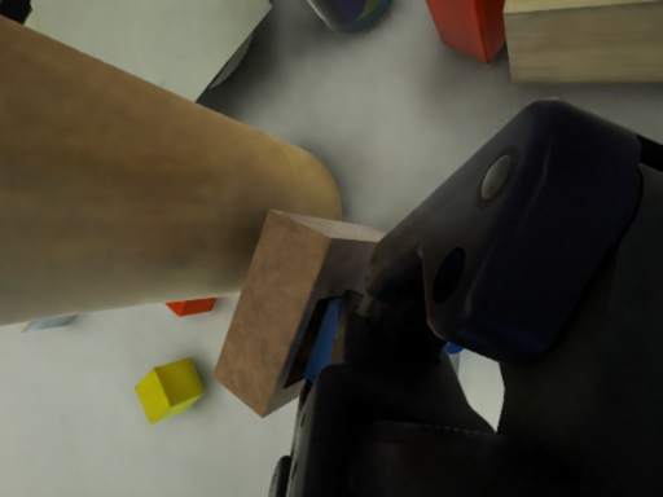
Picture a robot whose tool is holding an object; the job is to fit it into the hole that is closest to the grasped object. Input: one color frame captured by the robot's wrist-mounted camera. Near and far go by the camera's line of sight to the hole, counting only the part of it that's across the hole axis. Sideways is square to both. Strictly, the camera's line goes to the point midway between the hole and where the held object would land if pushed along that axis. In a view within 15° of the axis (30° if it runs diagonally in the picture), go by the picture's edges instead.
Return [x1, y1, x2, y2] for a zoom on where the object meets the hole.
[220, 240, 440, 460]
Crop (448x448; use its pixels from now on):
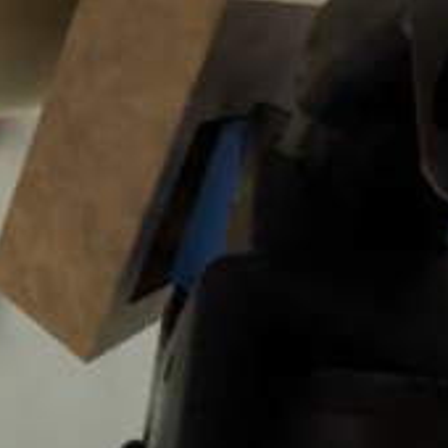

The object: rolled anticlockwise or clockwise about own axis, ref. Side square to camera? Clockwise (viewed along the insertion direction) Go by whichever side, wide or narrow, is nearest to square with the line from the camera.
Anticlockwise

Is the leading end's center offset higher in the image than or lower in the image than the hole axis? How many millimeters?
4.5 mm higher

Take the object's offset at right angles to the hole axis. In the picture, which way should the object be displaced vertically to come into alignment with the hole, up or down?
Down

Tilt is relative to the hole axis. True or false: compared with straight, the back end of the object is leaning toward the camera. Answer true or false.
true

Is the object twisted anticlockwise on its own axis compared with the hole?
Yes

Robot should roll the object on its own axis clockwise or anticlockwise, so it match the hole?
clockwise

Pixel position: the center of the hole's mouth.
[192, 205]

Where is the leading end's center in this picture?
[218, 192]

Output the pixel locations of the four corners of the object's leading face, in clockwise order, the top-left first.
[220, 122], [269, 109], [215, 252], [163, 279]

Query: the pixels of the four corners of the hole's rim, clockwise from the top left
[197, 123], [252, 111], [188, 275], [126, 308]

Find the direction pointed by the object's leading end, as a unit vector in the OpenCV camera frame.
[-0.77, -0.40, 0.50]

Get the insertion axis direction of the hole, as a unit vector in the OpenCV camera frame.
[-0.80, -0.39, 0.45]

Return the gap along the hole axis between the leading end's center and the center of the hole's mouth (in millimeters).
2.3

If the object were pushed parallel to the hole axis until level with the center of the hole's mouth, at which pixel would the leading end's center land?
[208, 186]
